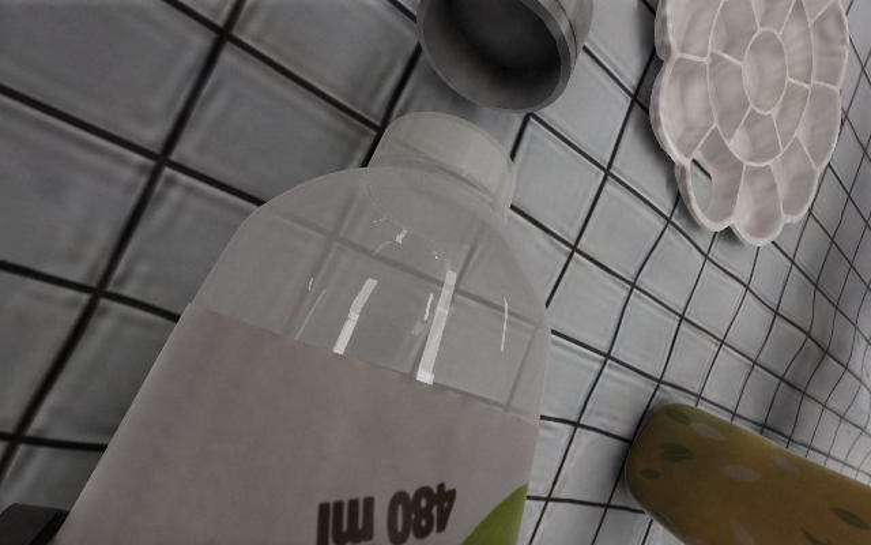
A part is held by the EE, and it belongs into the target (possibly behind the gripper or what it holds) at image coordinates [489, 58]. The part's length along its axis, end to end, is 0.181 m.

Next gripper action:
Swing the part's back end 3 deg to the left and 17 deg further from the camera, pivoting on its leading end. Shift the part 2.4 mm to the left and 1.4 mm nearer to the camera. Then slide it straight in.

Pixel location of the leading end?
[446, 170]

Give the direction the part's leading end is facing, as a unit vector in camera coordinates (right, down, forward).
[0.32, -0.88, 0.34]

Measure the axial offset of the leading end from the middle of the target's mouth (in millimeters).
31.5 mm

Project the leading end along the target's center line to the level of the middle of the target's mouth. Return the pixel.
[495, 66]
